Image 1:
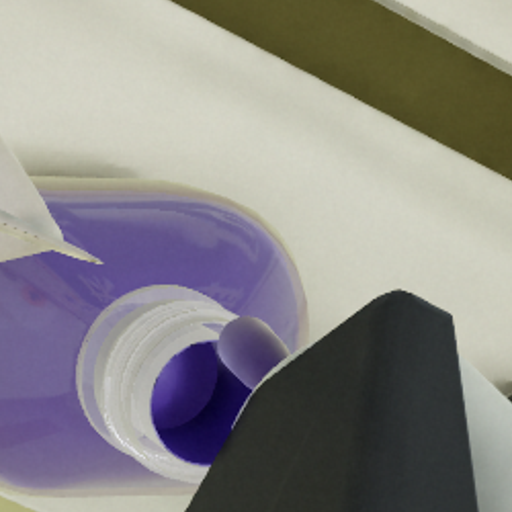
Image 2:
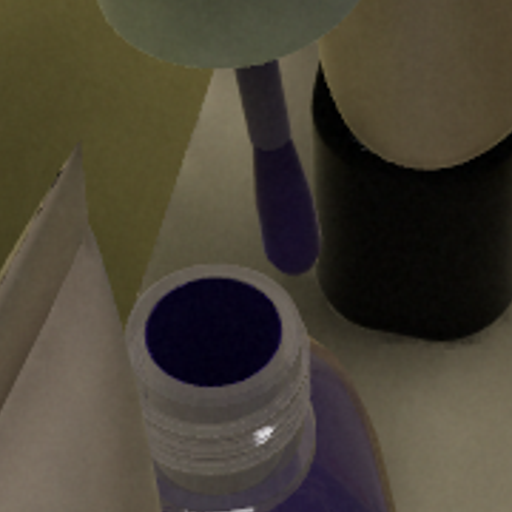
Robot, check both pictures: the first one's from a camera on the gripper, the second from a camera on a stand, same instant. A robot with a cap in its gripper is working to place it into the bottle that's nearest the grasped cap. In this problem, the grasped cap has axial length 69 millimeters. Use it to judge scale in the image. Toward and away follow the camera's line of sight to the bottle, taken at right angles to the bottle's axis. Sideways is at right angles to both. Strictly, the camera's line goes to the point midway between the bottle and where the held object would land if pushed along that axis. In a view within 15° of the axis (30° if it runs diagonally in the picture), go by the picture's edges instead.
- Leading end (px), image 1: (239, 337)
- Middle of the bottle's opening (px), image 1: (212, 403)
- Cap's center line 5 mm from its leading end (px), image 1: (258, 358)
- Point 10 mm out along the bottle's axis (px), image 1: (257, 432)
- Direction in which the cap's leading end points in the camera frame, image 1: [-0.25, -0.20, 0.95]
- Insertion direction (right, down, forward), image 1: [-0.31, -0.09, 0.95]
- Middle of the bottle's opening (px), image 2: (213, 330)
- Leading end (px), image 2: (296, 259)
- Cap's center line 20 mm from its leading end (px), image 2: (253, 54)
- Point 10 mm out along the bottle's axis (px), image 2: (208, 237)
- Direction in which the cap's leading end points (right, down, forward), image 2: [0.09, 0.73, 0.67]
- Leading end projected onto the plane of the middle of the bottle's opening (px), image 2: (297, 313)
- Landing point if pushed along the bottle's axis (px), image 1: (213, 324)
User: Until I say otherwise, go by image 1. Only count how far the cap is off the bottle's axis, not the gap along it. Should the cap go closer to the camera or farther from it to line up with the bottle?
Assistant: Farther
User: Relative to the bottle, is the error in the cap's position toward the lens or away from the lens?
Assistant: Toward the lens
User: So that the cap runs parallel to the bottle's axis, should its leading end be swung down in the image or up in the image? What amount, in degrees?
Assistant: Down, 7°
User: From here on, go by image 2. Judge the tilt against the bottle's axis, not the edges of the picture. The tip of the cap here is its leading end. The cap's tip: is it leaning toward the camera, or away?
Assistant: toward
